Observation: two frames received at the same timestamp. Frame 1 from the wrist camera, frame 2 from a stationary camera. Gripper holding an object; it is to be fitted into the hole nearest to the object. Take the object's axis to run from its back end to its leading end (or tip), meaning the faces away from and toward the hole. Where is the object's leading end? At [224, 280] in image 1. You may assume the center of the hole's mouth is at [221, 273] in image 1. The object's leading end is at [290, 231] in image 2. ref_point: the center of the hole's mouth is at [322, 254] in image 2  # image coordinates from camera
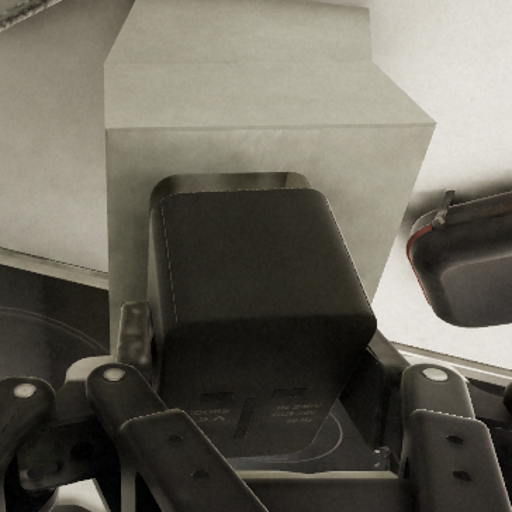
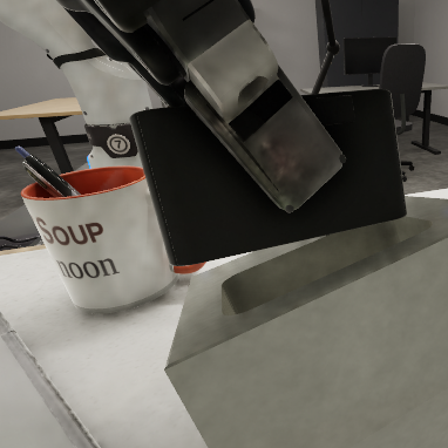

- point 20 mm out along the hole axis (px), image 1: [232, 316]
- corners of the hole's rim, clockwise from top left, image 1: [150, 174], [318, 171], [275, 350], [144, 354]
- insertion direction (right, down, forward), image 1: [-0.04, -0.62, 0.78]
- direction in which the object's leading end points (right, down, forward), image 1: [-0.05, -0.75, 0.66]
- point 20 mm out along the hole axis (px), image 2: [303, 203]
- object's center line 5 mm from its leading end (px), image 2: [288, 217]
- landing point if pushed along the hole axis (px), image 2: [303, 263]
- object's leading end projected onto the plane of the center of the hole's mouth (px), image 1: [218, 255]
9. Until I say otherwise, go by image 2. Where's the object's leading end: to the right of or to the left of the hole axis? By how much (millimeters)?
left, 8 mm
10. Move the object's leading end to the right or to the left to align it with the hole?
right
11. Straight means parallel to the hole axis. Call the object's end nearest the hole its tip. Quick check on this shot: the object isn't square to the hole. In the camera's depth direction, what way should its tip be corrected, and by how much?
Away from the camera, 2°
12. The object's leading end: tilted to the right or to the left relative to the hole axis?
left
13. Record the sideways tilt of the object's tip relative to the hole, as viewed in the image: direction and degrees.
Left, 10°
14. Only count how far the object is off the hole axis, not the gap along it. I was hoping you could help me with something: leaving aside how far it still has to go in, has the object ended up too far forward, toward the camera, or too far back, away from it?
forward
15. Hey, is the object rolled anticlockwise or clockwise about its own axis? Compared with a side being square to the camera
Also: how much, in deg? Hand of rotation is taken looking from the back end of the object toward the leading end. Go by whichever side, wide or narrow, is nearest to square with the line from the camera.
anticlockwise, 9°
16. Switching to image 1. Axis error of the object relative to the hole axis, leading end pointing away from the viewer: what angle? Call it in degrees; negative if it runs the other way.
-10
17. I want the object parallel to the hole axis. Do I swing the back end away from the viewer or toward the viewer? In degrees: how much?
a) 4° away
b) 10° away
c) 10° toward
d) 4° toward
c
